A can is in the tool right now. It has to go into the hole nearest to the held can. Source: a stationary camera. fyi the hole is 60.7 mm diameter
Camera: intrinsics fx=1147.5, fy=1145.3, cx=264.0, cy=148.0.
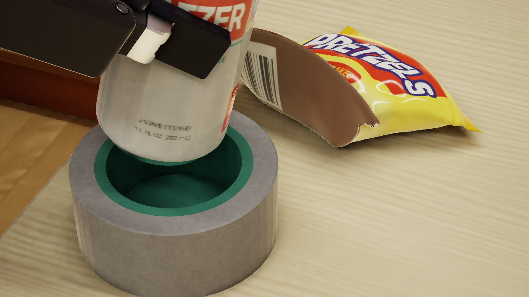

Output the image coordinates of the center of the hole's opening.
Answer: (173, 162)

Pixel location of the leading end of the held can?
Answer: (158, 132)

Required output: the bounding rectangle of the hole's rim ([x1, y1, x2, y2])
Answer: [105, 120, 241, 208]

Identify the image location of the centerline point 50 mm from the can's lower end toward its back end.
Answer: (177, 39)

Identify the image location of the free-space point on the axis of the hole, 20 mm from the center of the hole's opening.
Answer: (171, 127)

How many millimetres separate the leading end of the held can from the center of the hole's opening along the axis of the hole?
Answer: 13.7 mm

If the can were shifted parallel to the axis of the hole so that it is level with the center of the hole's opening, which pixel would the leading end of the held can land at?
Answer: (160, 155)

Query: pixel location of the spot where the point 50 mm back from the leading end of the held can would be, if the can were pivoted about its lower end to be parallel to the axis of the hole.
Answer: (151, 38)

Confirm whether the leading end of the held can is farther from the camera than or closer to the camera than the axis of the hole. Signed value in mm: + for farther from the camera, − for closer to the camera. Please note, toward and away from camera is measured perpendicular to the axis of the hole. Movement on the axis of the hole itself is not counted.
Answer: +5.1

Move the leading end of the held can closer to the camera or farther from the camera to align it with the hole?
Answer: closer

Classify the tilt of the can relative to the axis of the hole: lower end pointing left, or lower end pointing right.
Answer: left

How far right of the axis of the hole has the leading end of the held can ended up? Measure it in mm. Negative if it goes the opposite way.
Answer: -5.8

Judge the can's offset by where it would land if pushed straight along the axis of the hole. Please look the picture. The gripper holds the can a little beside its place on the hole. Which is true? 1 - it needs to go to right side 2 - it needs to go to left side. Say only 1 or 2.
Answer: 1
